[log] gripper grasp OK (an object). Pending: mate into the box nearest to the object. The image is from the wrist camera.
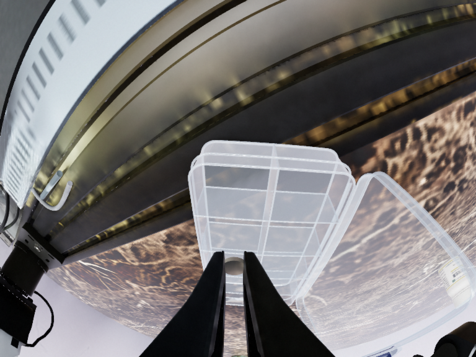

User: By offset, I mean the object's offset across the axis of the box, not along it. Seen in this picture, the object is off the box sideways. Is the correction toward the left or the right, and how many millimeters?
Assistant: Toward the left, 1.5 mm
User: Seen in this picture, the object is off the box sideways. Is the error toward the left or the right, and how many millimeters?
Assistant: Toward the right, 1.5 mm
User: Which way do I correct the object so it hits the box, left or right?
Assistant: left
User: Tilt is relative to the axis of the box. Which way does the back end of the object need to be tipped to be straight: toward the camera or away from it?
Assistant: The back end needs to be tipped away from the camera.
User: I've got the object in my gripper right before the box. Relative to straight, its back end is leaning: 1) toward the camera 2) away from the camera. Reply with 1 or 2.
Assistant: 1
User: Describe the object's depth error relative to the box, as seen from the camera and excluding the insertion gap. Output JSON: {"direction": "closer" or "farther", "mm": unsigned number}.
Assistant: {"direction": "closer", "mm": 7.0}
